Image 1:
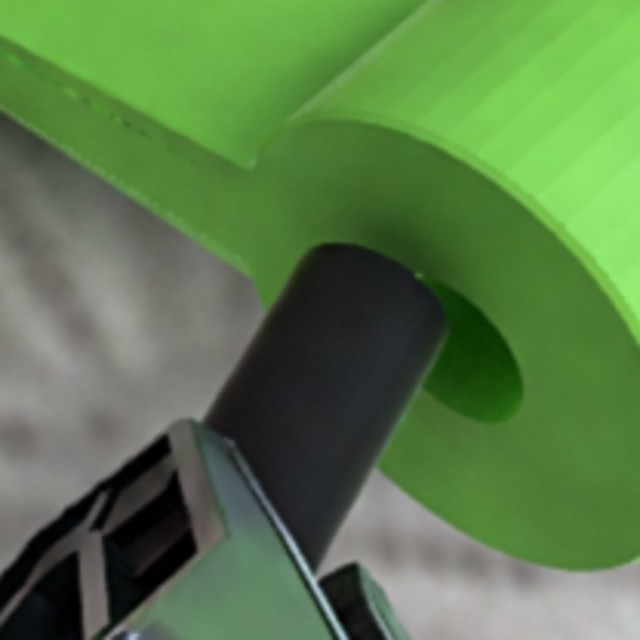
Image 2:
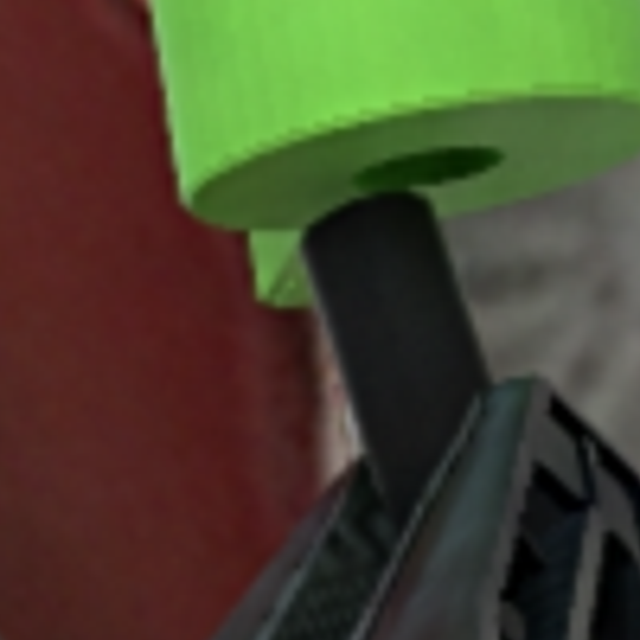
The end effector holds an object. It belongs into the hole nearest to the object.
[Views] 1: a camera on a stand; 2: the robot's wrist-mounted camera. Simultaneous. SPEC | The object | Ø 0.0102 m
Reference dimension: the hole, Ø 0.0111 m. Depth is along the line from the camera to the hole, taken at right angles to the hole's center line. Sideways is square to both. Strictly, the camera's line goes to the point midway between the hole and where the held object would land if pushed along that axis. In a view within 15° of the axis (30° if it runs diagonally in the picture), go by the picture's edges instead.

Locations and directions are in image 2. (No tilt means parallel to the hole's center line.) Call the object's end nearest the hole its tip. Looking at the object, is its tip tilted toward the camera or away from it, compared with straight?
away
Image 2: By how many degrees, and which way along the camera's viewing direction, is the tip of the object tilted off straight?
13° away from the camera
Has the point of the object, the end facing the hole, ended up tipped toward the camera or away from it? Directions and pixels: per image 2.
Away from it
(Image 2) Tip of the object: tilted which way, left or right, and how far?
8° to the left
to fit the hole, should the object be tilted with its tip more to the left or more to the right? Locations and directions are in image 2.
right
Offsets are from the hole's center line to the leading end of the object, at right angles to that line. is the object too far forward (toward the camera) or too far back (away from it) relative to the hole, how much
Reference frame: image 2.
too far back, 2.8 mm
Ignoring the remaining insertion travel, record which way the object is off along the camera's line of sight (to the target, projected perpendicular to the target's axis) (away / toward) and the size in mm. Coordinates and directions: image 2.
Away, 2.8 mm
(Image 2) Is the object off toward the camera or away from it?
away
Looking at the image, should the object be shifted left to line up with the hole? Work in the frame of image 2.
No
